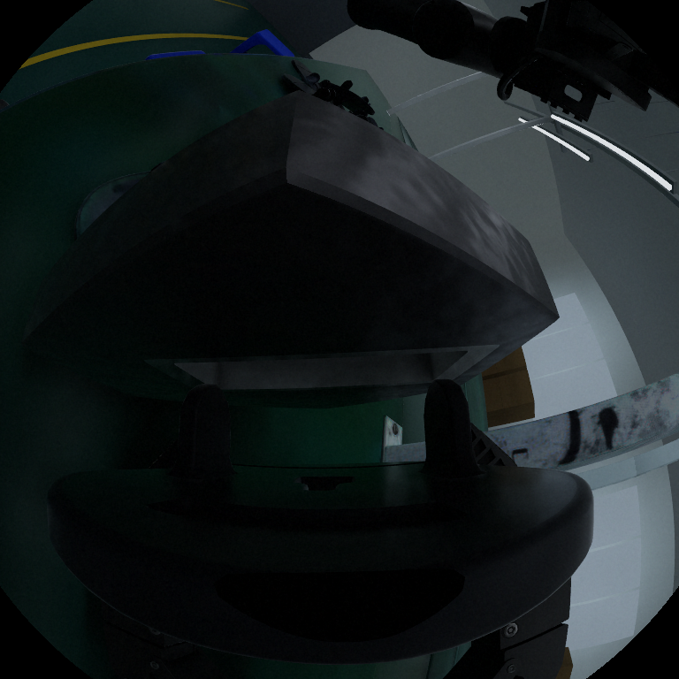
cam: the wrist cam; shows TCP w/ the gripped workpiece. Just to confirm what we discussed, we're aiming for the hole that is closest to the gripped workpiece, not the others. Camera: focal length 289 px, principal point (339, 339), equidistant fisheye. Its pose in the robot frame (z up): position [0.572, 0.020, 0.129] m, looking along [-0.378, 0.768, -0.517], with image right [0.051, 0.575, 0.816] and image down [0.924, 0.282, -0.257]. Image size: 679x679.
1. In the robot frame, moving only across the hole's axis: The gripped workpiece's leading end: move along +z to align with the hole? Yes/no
No

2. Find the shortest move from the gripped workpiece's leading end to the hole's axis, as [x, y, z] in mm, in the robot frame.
[0.0, 2.4, -2.3]

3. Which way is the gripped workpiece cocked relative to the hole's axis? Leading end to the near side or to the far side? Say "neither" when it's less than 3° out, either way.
neither

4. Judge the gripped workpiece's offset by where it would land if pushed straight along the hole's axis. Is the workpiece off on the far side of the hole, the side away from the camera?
No

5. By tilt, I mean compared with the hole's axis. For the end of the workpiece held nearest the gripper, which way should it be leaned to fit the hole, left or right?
right

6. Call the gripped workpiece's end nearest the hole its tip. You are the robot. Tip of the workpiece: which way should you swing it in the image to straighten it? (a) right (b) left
b

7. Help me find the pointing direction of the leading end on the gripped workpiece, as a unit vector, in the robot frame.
[-1.00, 0.01, 0.03]

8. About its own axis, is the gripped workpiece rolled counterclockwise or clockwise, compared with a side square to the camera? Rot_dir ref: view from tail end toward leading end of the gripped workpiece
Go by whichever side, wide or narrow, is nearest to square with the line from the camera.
Counterclockwise

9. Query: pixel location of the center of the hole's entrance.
(320, 375)

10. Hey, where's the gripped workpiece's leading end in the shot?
(322, 385)

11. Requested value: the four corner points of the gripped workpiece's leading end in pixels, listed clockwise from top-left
(194, 380), (455, 374), (442, 384), (210, 388)

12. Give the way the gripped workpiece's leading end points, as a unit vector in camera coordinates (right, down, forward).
[-0.02, -0.93, 0.37]

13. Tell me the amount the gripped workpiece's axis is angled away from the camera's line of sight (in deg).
77°

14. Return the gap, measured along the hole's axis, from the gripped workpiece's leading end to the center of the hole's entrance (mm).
3 mm

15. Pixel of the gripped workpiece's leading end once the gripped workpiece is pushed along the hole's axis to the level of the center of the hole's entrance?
(322, 371)

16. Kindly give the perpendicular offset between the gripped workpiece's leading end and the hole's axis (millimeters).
3 mm
